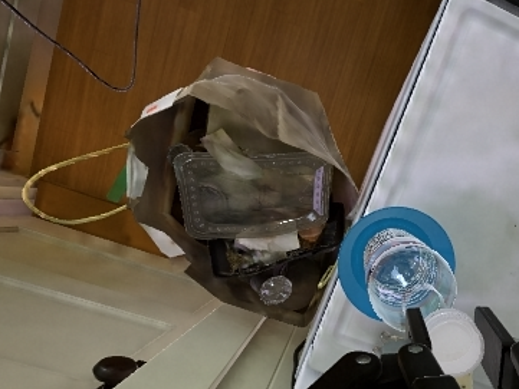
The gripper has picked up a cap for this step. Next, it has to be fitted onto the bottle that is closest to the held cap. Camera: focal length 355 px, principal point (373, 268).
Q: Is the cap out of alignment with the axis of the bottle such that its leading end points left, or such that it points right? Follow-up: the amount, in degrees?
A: Right, 4 degrees

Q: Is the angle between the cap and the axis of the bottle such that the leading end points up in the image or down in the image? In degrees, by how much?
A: Down, 2 degrees
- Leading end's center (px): (447, 337)
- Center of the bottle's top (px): (425, 309)
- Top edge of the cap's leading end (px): (448, 308)
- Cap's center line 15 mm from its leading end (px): (454, 349)
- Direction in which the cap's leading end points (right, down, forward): [0.01, -0.15, 0.99]
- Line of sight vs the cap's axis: 22 degrees
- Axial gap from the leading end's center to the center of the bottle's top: 42 mm
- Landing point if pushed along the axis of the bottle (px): (428, 310)
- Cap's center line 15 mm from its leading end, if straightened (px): (456, 350)
